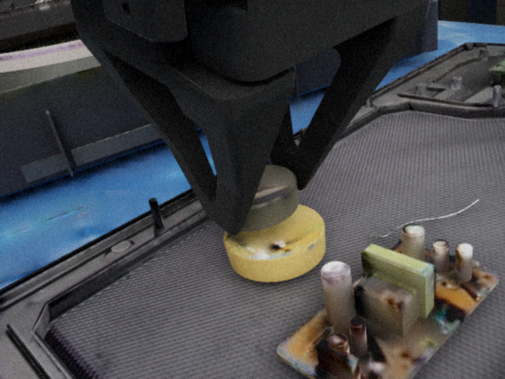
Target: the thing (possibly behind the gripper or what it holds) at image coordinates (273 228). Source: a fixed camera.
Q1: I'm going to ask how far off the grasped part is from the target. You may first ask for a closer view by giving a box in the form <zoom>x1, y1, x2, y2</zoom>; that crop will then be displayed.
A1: <zoom>150, 120, 370, 340</zoom>
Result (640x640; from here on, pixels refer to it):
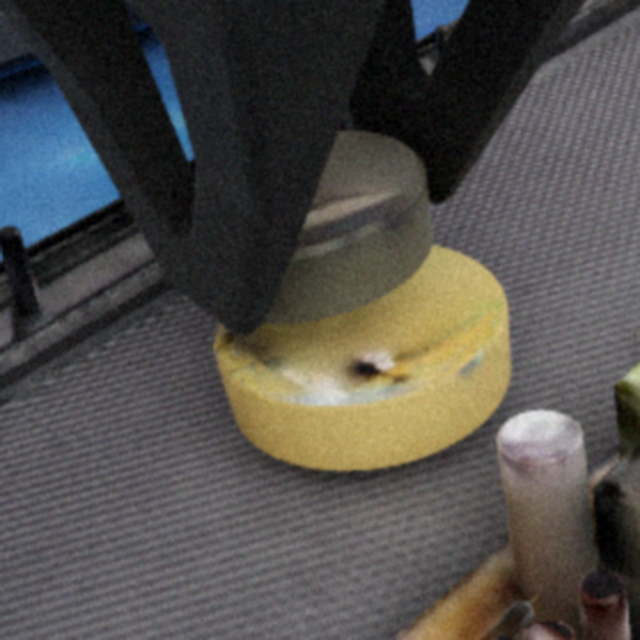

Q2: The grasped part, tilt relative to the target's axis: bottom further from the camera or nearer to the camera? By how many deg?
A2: Nearer, 1°

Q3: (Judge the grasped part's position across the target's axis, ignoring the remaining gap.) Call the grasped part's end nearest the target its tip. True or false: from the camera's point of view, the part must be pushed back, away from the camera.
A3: False

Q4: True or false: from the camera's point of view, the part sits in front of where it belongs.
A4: False

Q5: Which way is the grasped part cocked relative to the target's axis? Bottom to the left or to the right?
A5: Right
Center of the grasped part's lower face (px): x=314, y=256
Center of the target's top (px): x=358, y=315
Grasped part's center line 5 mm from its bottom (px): x=306, y=223
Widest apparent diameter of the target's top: 299 px
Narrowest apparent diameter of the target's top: 161 px
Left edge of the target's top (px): x=211, y=343
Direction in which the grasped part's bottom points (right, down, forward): [0.22, 0.86, 0.45]
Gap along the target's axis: 9 mm
